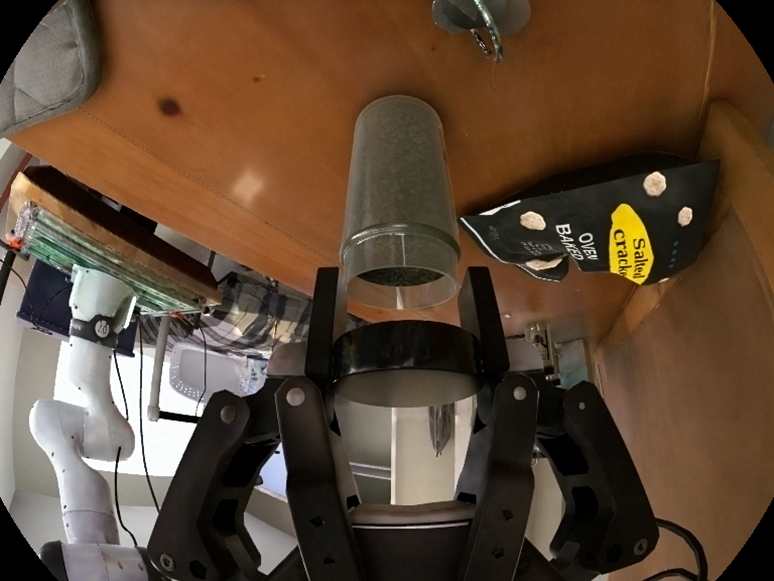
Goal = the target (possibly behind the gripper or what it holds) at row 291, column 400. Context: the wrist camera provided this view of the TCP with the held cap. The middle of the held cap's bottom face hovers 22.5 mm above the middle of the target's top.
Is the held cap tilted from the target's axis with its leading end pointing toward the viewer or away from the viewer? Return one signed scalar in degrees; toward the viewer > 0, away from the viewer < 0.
-11
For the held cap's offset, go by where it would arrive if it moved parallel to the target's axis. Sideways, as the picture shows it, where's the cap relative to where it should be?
Too far right
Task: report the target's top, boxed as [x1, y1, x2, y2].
[342, 265, 458, 310]
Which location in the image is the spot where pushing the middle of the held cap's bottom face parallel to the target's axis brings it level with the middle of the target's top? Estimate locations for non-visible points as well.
[406, 285]
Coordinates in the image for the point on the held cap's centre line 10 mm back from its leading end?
[407, 385]
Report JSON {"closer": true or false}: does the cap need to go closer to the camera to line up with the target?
{"closer": false}
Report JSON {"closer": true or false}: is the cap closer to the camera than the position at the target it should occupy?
{"closer": true}
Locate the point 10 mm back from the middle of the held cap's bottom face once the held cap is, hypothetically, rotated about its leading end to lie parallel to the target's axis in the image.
[406, 386]
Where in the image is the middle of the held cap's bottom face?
[406, 353]
